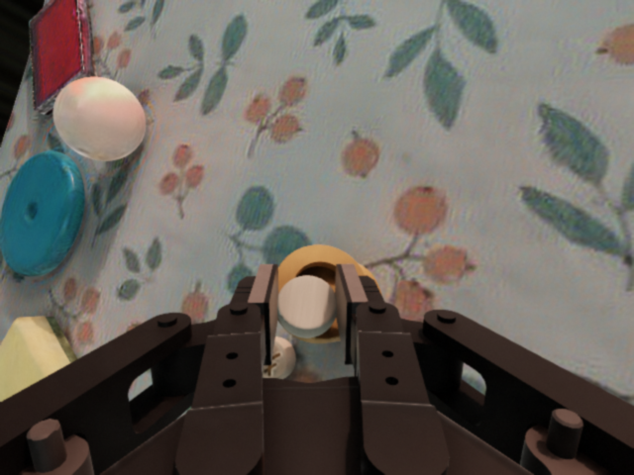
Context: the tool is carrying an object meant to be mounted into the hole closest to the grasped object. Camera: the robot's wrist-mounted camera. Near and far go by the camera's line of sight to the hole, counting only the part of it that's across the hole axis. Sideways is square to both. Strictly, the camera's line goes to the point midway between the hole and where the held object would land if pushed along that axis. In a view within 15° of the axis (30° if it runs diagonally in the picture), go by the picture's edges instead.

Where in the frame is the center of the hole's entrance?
(321, 289)
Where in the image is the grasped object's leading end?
(307, 311)
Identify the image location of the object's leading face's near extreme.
(292, 335)
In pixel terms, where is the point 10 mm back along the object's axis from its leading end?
(306, 301)
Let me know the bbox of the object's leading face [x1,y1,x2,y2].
[278, 285, 335, 339]
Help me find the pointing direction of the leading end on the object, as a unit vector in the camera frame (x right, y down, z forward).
[-0.02, 0.54, 0.84]
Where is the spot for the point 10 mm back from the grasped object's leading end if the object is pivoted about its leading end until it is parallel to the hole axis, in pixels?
(310, 305)
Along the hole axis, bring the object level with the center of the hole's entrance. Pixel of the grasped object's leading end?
(305, 313)
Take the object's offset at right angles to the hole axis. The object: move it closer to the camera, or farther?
Farther
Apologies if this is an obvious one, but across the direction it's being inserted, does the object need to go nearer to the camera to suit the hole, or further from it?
further
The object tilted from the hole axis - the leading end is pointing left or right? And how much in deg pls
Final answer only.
Right, 11 deg
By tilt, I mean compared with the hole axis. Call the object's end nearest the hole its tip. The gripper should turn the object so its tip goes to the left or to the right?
So the tip goes to the left.
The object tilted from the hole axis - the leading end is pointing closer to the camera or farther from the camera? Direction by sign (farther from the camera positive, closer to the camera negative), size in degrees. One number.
-4
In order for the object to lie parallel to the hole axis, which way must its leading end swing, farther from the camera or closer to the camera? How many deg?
Farther, 4 deg
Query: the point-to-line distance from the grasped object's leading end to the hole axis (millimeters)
13 mm
